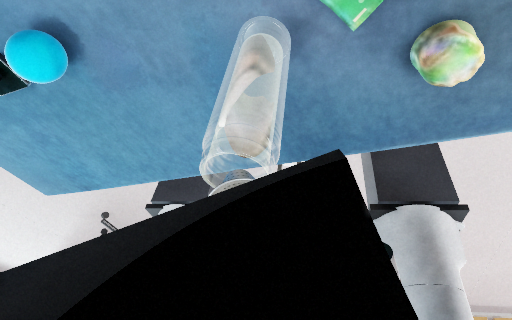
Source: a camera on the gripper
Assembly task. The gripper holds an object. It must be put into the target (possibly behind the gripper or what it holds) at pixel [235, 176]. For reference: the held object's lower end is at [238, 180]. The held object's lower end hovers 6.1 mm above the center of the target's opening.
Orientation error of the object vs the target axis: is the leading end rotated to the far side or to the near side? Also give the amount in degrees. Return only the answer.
far side, 17°
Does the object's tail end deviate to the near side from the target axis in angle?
yes
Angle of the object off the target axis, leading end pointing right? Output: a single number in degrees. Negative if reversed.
-11
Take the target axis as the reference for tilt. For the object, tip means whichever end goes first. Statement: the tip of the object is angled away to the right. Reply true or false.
false
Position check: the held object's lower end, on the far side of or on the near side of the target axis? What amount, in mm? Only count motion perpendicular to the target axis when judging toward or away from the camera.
near side, 4.6 mm
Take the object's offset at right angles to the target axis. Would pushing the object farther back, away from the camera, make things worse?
No
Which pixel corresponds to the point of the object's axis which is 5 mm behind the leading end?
[239, 184]
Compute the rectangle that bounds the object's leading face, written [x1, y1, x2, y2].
[224, 168, 253, 190]
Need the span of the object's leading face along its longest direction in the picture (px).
29 px
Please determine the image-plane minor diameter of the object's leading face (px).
22 px
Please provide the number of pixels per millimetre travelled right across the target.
1.3
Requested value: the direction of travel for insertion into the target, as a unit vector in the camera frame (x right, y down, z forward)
[0.13, -0.76, 0.64]
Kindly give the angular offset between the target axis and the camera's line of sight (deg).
54°
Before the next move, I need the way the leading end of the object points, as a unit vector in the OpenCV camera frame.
[-0.12, -0.58, 0.81]
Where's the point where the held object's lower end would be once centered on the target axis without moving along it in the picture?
[233, 182]
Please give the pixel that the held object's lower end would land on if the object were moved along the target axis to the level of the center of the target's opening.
[240, 173]
